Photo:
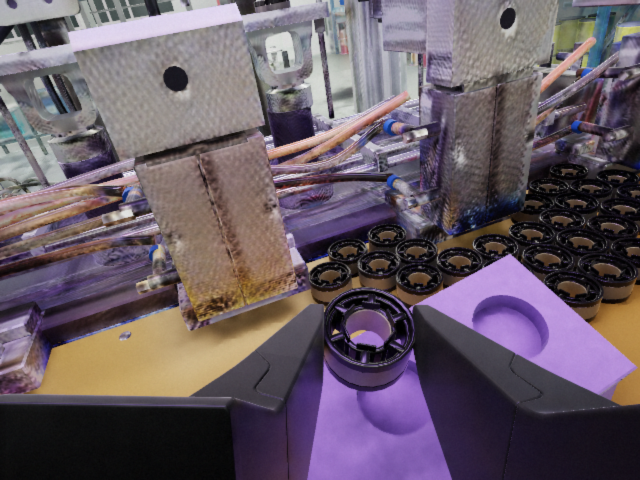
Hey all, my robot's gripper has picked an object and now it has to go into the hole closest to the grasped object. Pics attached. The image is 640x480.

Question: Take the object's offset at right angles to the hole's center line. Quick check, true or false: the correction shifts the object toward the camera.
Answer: True

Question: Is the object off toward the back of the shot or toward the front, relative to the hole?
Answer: Toward the back

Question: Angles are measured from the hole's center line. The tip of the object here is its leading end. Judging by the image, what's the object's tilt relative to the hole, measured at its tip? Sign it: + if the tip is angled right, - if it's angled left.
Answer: -5°

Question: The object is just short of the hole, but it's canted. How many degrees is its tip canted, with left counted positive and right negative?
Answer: +5°

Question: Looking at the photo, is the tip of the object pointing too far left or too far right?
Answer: It's pointing too far left.

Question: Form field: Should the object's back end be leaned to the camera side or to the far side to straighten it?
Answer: The back end should be leaned 6° to the camera side.

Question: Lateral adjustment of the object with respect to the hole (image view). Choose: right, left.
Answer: Right

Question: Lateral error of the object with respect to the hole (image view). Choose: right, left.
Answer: Left
